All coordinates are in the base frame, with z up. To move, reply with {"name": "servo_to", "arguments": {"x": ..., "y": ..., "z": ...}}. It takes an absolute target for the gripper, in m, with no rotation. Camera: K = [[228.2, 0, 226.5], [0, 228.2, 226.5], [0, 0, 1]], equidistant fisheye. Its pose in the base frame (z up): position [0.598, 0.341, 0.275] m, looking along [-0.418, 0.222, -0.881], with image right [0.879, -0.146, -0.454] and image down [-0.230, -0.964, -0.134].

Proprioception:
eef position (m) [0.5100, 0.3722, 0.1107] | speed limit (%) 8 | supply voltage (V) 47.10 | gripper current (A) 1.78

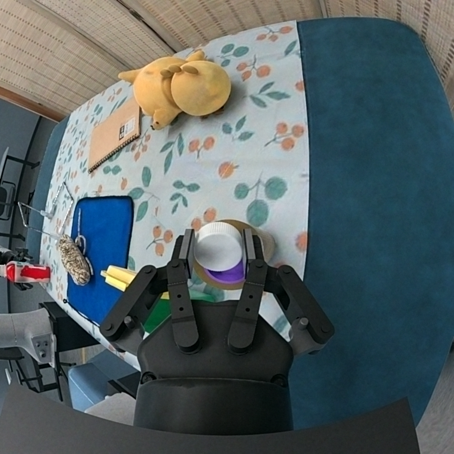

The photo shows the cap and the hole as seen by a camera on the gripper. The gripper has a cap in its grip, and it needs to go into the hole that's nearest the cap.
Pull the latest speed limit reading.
8%

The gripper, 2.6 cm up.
{"name": "servo_to", "arguments": {"x": 0.5100, "y": 0.3722, "z": 0.1367}}
